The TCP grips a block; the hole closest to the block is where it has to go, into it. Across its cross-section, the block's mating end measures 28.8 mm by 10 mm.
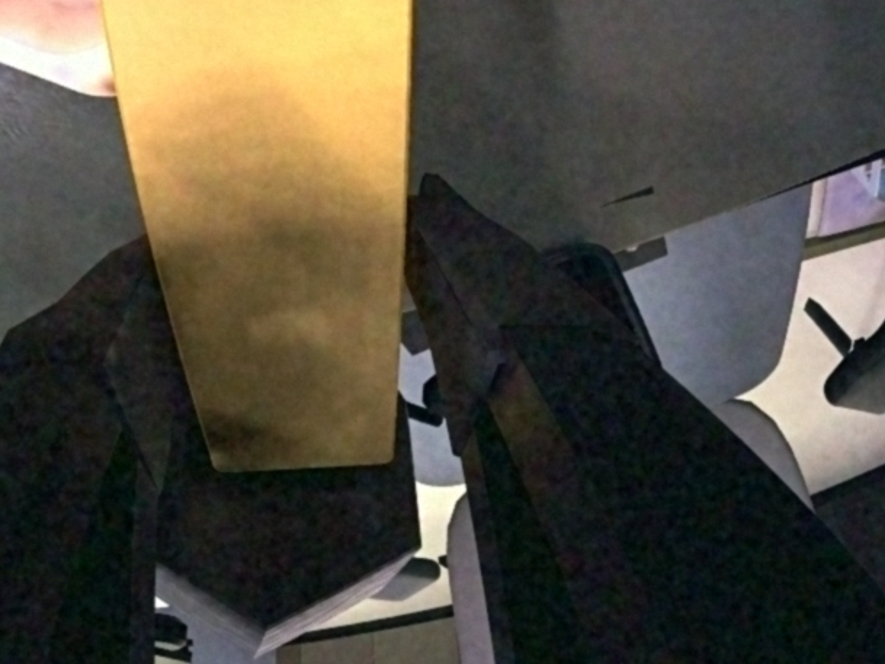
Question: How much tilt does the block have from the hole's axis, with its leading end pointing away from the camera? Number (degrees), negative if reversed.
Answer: -6

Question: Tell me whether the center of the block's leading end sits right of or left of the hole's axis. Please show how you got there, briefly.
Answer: Leading end at (303, 445), hole at (271, 456)
Gap along the axis ≈ 5.0 mm
Pushed straight in, it lands at (298, 460)
Its miss has a component of 27.4 px right
Scale that way ≈ 5.81 px/mm
Offset = 27.4 / 5.81 = 4.7 mm
Final answer: Right

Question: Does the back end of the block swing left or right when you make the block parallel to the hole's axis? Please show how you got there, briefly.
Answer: Leading end at (303, 445)
50 mm back along its center line: (271, 151)
If it were straight, that would be at (386, 192)
The difference has a component of 125.7 px left
At about 9.53 px/mm, that's 125.7 / 9.53 = 13.2 mm
Its back end leans asin(13.2 / 50) = 15° that way, so its leading end points right
Final answer: Right

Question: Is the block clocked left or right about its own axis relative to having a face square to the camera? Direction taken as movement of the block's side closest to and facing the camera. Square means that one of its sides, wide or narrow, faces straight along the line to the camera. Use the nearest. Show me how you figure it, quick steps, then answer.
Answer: Across its leading end, its midline runs from (217, 450) to (389, 440)
Square to the camera, that would run from (217, 455) to (388, 435)
So it's rolled about 5° left
Final answer: Left

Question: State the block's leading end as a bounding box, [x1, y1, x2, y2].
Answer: [215, 418, 393, 474]

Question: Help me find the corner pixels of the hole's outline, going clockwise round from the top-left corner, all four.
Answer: (188, 422), (353, 437), (356, 491), (181, 477)

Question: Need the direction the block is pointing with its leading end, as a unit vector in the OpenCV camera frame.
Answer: [0.02, 0.68, 0.73]
